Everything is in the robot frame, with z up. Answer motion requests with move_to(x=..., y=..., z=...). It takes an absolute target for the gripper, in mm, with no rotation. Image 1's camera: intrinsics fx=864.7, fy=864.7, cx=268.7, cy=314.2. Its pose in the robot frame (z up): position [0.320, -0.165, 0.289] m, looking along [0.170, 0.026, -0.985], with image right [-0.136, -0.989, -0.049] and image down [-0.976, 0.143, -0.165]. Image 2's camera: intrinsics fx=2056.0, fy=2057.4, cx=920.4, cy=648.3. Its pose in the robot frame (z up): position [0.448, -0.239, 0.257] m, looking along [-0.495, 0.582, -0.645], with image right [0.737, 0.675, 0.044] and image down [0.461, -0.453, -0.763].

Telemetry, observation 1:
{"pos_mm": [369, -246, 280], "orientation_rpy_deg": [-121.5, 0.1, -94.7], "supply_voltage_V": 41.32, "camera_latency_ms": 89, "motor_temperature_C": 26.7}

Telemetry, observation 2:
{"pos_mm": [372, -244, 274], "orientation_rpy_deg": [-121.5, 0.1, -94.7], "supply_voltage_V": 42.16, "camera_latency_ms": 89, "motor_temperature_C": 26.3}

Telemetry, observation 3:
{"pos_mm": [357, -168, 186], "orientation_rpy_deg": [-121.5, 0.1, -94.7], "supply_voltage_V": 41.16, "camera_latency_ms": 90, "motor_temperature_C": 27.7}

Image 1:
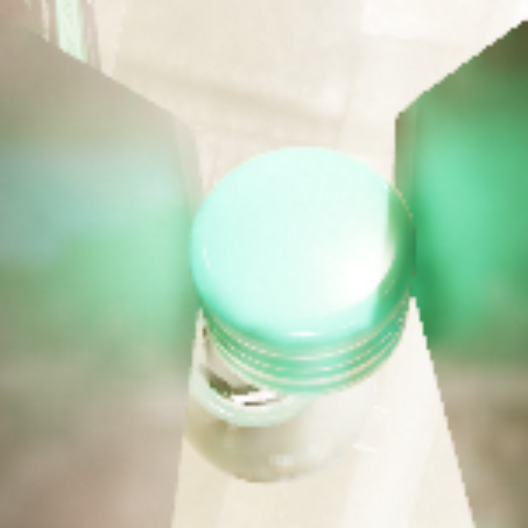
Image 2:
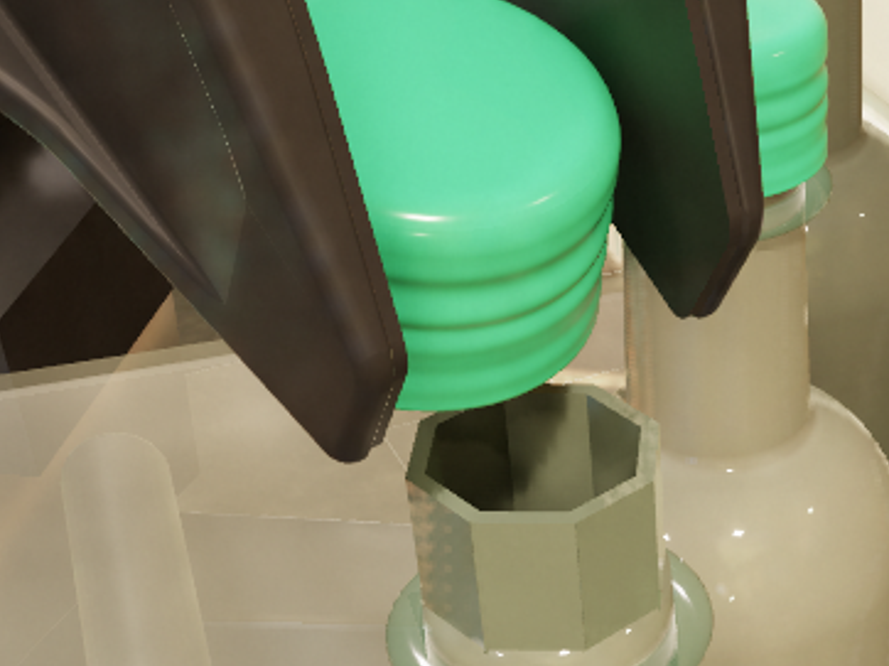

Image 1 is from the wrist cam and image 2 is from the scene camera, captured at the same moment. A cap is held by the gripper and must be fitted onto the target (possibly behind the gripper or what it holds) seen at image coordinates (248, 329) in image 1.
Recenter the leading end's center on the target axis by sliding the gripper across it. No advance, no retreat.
move_to(x=358, y=-160, z=186)

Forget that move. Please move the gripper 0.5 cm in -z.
move_to(x=357, y=-168, z=181)
